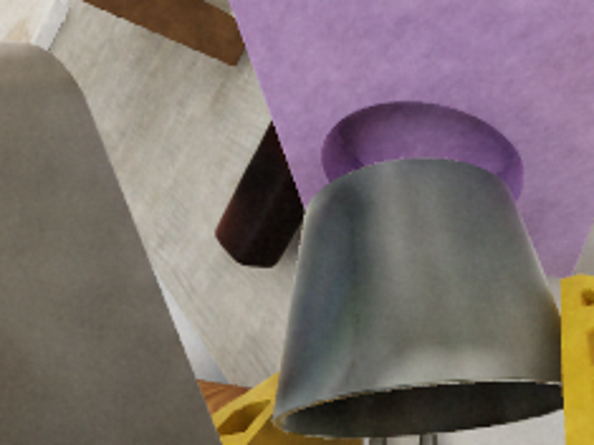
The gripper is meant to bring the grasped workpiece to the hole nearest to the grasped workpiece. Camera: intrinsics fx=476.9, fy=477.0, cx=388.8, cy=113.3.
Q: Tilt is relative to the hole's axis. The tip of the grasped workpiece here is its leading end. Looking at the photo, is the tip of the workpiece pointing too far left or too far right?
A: It's pointing too far left.

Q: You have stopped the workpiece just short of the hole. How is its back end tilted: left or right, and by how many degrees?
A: Right, 14°

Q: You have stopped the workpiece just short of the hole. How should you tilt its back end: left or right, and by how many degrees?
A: Left, 14°

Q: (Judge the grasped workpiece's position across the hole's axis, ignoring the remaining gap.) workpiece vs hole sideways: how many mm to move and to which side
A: 1.4 mm, right

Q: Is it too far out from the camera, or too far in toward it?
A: Too far in toward the camera, 7.3 mm.

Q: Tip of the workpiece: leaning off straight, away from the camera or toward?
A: Toward

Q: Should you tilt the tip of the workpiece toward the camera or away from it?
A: away

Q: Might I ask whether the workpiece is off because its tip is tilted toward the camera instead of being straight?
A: Yes
